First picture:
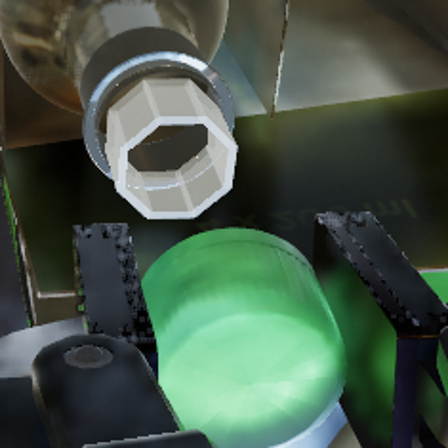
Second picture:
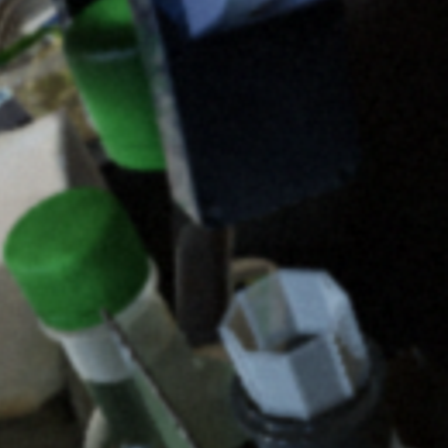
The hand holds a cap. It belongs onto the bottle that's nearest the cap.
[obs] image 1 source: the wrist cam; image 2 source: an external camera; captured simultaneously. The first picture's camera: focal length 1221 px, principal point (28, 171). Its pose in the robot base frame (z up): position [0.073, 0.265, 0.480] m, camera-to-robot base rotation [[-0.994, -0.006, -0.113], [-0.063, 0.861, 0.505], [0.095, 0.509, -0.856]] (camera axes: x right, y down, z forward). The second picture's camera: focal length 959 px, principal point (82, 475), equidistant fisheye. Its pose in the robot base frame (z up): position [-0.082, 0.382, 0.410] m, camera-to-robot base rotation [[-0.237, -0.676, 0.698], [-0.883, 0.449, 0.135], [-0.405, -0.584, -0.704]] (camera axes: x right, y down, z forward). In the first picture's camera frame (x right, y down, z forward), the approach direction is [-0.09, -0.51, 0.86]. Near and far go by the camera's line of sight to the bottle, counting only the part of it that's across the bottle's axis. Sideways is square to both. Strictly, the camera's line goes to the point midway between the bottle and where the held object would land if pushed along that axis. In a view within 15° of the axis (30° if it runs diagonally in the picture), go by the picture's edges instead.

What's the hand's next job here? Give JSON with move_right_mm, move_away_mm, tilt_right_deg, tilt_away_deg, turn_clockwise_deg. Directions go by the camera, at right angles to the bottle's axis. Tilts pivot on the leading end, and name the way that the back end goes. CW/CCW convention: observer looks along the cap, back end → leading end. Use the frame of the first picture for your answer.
{"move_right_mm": 0.6, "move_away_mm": -0.3, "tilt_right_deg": 3, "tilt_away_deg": 4, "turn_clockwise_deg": 0}
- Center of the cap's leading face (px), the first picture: (226, 307)
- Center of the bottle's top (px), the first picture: (176, 169)
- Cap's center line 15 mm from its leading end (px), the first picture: (246, 374)
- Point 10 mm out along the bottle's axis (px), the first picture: (189, 201)
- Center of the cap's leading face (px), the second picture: (199, 116)
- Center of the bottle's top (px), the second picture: (282, 313)
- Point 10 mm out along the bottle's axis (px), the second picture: (264, 265)
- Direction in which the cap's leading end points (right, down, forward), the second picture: [0.38, 0.65, 0.66]
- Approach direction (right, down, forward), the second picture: [0.40, 0.58, 0.70]
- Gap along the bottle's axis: 36.5 mm
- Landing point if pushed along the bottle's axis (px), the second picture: (278, 313)
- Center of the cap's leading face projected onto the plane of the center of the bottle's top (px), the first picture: (173, 171)
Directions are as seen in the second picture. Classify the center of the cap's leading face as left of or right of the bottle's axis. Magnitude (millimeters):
Left, 0.6 mm
